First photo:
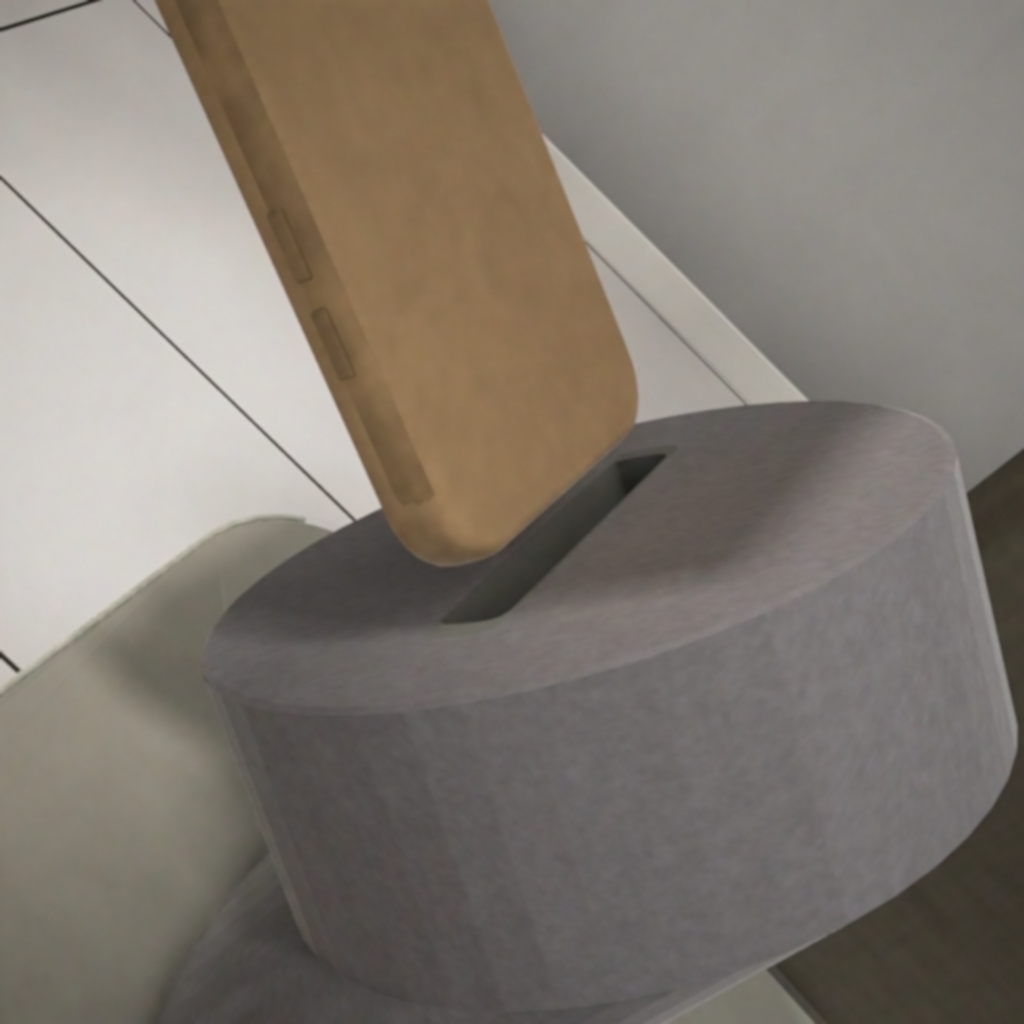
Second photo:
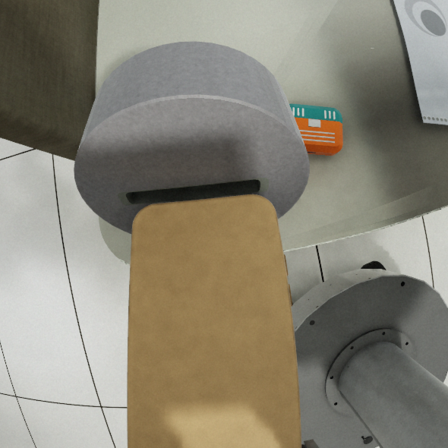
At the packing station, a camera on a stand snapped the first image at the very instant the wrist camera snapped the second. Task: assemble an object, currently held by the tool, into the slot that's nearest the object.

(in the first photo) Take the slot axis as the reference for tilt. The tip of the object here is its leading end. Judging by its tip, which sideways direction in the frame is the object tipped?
Right
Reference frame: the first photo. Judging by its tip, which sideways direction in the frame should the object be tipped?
Left
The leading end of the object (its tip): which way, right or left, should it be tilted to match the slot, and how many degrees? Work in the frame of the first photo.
Left, 6.0°
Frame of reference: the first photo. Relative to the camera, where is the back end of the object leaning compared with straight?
Away from the camera
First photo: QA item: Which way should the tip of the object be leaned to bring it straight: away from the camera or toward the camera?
The tip should be leaned 2.6° away from the camera.
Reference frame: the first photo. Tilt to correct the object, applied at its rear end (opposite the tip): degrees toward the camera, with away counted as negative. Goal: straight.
2.6°
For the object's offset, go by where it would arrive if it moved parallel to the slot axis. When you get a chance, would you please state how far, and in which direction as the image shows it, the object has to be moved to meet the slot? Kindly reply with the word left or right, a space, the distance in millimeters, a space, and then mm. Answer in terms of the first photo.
right 1.1 mm
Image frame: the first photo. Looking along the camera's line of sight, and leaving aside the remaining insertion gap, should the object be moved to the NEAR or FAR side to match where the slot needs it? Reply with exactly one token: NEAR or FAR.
FAR
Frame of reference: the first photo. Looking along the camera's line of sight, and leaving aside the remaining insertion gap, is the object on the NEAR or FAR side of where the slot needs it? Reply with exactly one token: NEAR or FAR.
NEAR
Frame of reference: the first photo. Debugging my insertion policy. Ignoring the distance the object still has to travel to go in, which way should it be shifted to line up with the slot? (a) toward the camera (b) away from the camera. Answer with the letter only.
b
